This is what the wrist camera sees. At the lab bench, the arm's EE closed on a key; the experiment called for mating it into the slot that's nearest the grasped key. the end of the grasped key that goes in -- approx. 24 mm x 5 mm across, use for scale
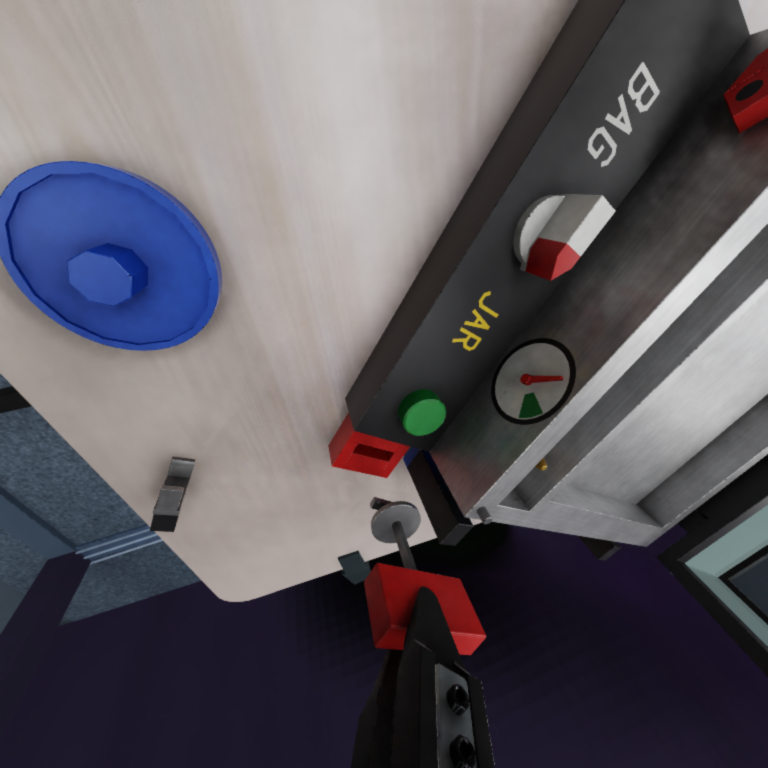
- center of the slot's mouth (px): (374, 453)
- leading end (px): (389, 503)
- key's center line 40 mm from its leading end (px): (411, 570)
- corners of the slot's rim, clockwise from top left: (358, 443), (394, 453), (388, 461), (352, 452)
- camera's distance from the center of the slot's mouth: 20.0 cm
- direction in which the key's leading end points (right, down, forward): [-0.22, -0.38, 0.90]
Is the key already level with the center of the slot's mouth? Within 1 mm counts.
no
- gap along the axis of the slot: 33.6 mm
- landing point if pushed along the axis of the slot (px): (375, 459)
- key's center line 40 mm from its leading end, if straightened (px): (414, 578)
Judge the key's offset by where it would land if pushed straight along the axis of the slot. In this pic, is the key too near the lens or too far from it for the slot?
Too far
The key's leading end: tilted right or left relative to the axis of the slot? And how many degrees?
0°
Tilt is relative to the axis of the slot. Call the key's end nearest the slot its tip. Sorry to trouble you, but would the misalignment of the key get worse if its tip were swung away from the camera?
Yes
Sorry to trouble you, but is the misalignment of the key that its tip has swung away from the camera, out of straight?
Yes
